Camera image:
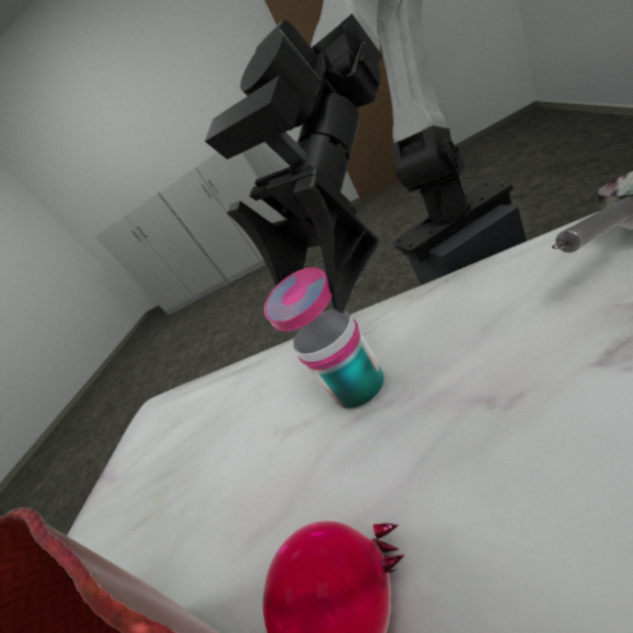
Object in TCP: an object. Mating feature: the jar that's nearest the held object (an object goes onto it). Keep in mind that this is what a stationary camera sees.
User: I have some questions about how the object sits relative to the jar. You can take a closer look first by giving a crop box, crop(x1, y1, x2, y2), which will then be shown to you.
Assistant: crop(240, 270, 370, 400)
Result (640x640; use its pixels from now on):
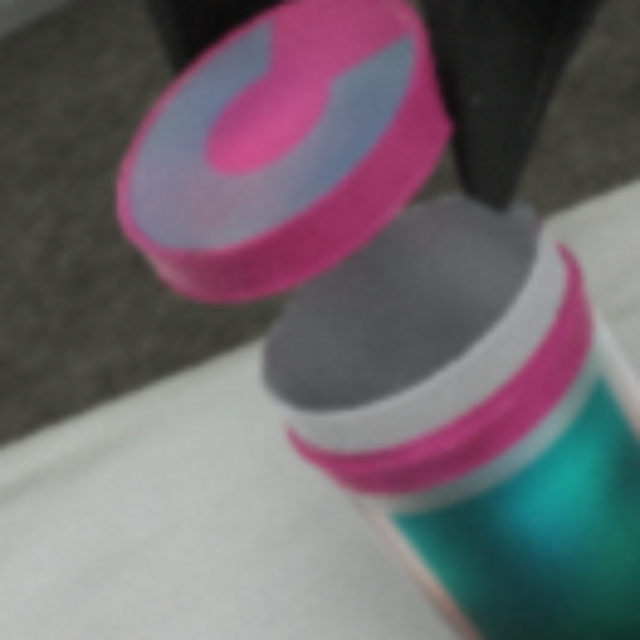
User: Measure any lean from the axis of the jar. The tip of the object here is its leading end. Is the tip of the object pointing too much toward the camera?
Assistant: No
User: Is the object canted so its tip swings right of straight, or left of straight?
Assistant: Right
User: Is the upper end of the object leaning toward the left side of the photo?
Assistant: Yes
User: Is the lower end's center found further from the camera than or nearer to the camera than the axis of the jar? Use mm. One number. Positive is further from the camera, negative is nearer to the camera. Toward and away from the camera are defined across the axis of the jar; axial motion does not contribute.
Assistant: +0.3
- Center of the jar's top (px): [397, 298]
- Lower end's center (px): [299, 158]
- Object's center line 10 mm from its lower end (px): [273, 125]
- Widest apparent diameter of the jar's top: 325 px
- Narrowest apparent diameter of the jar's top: 162 px
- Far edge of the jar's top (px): [355, 236]
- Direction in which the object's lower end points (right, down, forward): [0.50, 0.63, 0.59]
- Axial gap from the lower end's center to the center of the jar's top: 39.5 mm
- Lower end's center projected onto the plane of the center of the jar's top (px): [394, 299]
